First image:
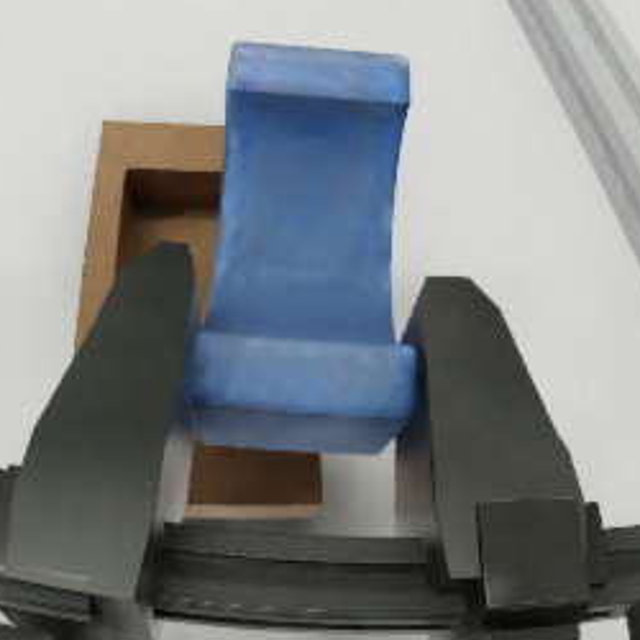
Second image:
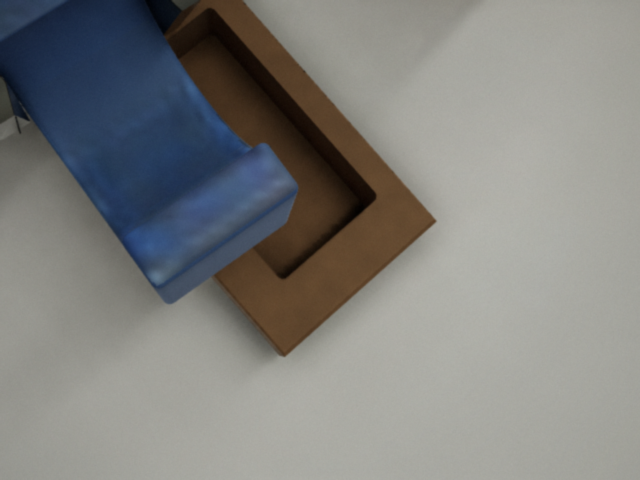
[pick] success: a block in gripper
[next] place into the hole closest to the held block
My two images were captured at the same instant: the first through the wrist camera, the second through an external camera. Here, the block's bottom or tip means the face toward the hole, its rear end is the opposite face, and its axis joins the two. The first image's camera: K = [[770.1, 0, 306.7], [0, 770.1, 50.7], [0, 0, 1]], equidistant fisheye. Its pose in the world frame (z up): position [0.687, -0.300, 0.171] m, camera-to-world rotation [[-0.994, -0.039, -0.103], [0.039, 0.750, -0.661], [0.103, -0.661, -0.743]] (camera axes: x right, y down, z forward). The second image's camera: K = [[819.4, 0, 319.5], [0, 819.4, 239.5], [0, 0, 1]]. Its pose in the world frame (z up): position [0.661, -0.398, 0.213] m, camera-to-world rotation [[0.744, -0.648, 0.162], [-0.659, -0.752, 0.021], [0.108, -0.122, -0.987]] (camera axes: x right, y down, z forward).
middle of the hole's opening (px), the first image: (186, 294)
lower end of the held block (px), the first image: (300, 284)
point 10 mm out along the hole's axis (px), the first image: (184, 274)
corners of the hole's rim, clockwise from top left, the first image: (125, 167), (260, 172), (263, 439), (101, 433)
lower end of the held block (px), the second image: (143, 146)
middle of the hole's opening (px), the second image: (245, 141)
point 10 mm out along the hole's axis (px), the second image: (246, 130)
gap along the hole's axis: 25.1 mm
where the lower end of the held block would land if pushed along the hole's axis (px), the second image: (154, 171)
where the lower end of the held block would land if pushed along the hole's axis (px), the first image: (288, 333)

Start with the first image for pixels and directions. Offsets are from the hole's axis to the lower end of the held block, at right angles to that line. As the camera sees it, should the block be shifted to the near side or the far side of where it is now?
the far side

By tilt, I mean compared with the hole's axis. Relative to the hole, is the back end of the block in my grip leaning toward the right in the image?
No

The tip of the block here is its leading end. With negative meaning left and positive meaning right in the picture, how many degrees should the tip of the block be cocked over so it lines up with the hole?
-2°

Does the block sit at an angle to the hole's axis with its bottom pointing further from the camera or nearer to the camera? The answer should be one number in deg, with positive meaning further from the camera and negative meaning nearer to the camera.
3

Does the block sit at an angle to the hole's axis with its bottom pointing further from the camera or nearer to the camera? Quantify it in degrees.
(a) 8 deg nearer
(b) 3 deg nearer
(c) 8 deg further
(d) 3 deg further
d

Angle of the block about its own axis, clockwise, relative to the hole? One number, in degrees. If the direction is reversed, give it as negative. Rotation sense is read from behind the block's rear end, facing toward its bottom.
5

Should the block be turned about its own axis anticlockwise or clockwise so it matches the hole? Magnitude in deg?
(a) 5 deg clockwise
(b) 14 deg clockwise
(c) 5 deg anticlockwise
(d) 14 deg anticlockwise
c
